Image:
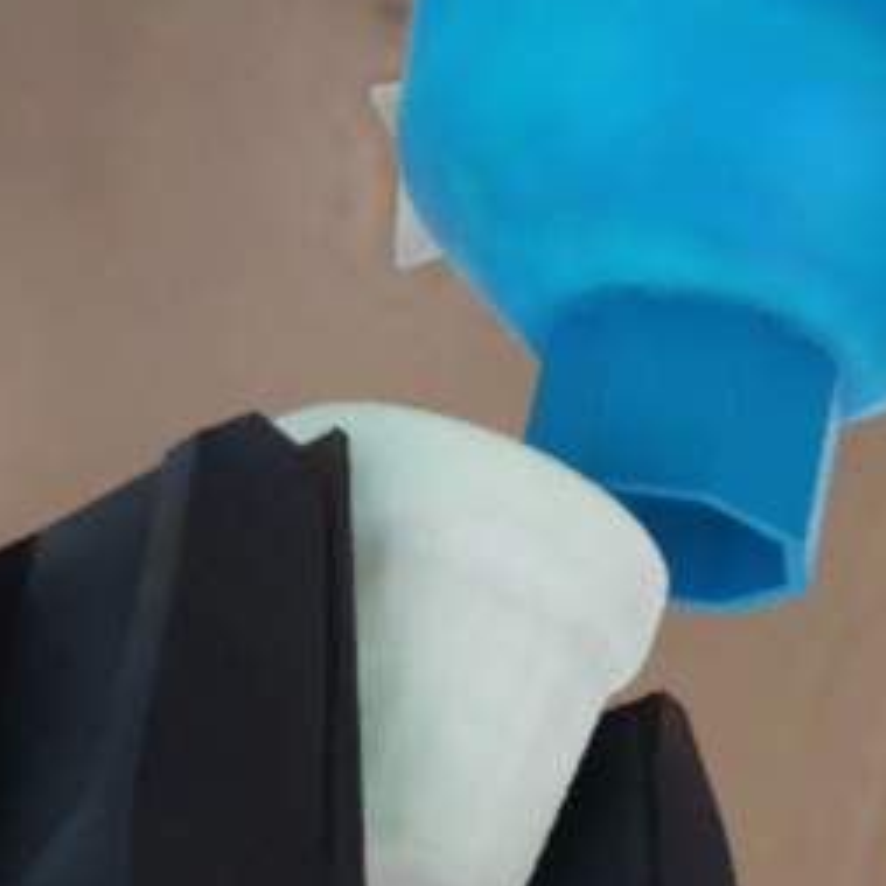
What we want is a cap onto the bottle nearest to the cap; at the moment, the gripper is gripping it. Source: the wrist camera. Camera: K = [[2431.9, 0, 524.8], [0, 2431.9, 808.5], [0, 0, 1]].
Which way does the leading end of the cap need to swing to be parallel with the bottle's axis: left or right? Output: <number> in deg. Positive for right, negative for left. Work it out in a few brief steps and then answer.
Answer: Leading end at [464, 513]
10 mm back along its center line: [410, 663]
If it were straight, that would be at [428, 669]
The difference has a component of 18.9 px left
At about 17.19 px/mm, that's 18.9 / 17.19 = 1.1 mm
Its back end leans asin(1.1 / 10) = 6° that way, so its leading end points right
Answer: -6
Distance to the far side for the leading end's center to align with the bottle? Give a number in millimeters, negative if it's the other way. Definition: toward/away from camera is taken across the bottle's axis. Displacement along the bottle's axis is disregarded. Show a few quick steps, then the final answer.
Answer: Leading end at [464, 513], bottle at [661, 548]
Gap along the axis ≈ 5.7 mm
Pushed straight on, it lands at [484, 426]
Its miss has a component of 80.8 px to the near side
Scale that way ≈ 6.37 px/mm
Offset = 80.8 / 6.37 = 12.7 mm
Answer: 12.7
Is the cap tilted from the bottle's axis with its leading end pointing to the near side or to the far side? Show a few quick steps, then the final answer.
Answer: If it were straight, the cap would be seen about 68° from end-on
It's seen about 67° from end-on
Its back end leans 68 - 67 = 1° to the near side, so its leading end points to the far side
Answer: far side
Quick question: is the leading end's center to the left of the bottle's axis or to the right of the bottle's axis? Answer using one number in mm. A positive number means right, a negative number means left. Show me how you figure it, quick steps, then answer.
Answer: Leading end at [464, 513], bottle at [661, 548]
Gap along the axis ≈ 5.7 mm
Pushed straight on, it lands at [484, 426]
Its miss has a component of 197.8 px left
Scale that way ≈ 15.99 px/mm
Offset = 197.8 / 15.99 = 12.4 mm
Answer: -12.4
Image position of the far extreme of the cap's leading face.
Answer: [454, 594]
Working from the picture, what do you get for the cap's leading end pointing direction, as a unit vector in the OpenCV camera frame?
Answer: [0.31, -0.90, 0.30]
